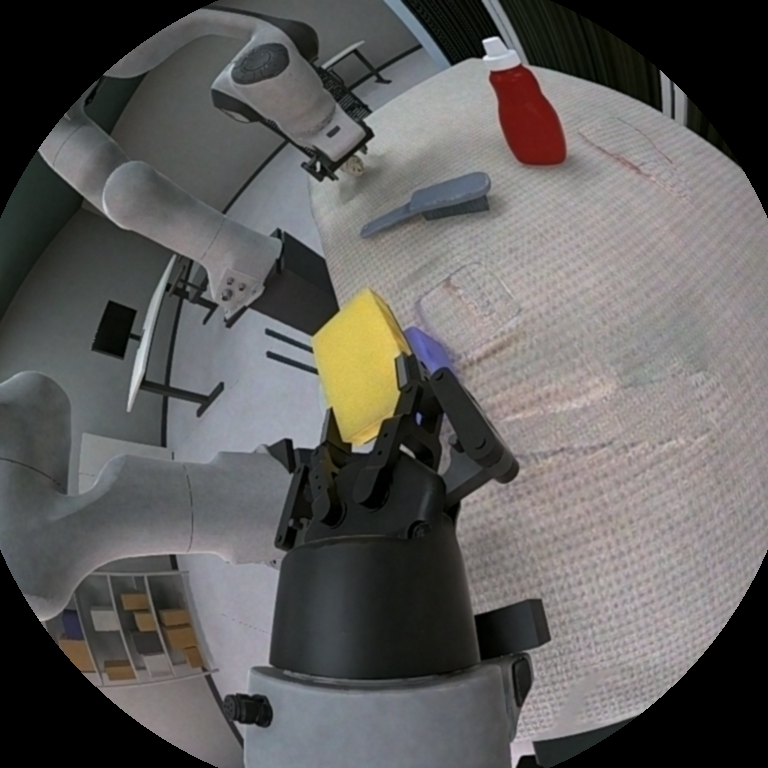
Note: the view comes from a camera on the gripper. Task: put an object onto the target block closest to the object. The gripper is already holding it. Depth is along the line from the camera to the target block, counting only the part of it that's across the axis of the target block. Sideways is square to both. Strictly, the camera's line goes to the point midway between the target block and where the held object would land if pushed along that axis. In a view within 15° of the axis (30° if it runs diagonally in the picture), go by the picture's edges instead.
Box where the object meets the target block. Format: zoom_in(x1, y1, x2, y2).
zoom_in(300, 280, 490, 470)
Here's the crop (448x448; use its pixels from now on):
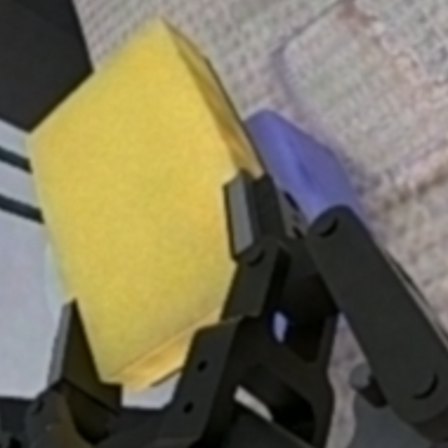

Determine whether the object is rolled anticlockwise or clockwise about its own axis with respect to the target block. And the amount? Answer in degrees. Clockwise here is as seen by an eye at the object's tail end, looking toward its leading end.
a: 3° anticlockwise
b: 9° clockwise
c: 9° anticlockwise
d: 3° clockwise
a
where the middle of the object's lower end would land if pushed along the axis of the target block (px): (206, 224)

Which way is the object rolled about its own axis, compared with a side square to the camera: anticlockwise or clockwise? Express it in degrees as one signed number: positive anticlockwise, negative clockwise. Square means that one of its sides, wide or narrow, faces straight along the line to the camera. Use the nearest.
-36
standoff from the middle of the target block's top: 15 mm
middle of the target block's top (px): (218, 231)

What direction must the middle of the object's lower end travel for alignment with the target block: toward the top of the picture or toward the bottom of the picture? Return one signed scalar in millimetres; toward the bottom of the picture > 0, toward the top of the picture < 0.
0
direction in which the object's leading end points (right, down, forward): [0.58, 0.24, 0.78]
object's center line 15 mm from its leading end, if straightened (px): (154, 201)
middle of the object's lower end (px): (182, 213)

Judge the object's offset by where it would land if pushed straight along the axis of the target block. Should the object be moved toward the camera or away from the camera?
toward the camera

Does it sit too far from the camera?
Yes.

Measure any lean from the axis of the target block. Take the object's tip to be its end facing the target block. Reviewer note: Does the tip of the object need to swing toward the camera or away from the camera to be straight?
The tip needs to swing 2° away from the camera.

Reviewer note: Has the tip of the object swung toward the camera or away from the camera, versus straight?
The tip has swung 2° toward the camera.
